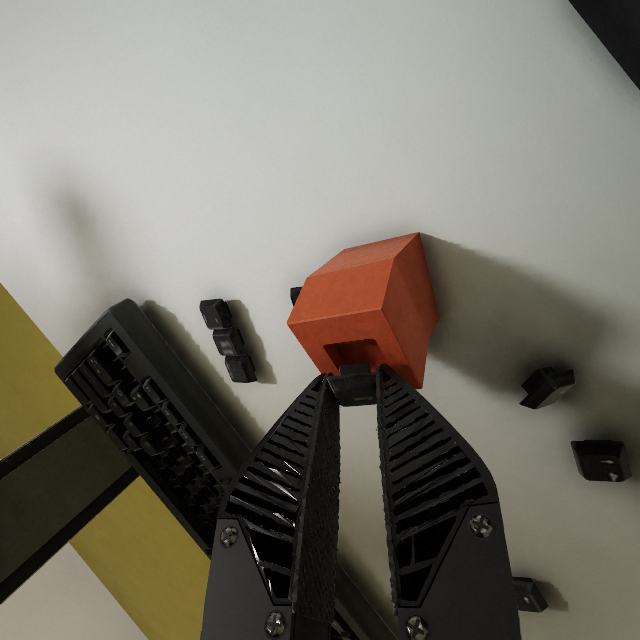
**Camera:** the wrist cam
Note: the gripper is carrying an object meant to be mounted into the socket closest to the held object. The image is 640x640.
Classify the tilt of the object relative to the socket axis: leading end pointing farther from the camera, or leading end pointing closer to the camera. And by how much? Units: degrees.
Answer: 10° closer

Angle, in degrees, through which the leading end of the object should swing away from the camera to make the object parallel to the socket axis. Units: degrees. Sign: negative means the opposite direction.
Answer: 10

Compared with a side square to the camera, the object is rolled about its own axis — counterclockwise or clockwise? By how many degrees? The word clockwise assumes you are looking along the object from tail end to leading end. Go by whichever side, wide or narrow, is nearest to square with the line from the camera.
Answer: 6° counterclockwise

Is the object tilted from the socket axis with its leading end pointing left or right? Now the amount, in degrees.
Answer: 16° left

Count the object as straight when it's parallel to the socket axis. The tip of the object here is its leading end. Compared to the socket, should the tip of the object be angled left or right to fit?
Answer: Right.

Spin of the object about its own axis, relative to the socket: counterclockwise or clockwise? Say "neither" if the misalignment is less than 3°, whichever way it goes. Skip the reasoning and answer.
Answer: Clockwise

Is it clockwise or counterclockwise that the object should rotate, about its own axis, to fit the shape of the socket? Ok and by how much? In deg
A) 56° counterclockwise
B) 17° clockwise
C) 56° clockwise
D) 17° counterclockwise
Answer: D

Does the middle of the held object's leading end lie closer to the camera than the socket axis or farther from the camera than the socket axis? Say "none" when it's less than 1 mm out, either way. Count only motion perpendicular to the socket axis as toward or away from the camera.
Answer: none

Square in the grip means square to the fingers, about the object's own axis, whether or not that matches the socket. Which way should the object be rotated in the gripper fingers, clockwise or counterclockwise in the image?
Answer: Counterclockwise

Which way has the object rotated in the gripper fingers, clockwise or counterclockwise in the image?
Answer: Clockwise

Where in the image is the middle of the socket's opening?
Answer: (358, 360)

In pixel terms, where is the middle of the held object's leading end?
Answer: (356, 370)

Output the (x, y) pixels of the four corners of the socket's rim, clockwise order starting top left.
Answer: (321, 345), (374, 338), (395, 376), (344, 380)

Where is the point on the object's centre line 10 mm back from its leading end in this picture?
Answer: (357, 397)

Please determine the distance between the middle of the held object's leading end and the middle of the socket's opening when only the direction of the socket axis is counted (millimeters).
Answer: 4.0

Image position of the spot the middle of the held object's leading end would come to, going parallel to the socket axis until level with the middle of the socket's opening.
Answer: (358, 361)

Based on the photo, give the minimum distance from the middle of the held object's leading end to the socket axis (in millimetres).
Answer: 0.5
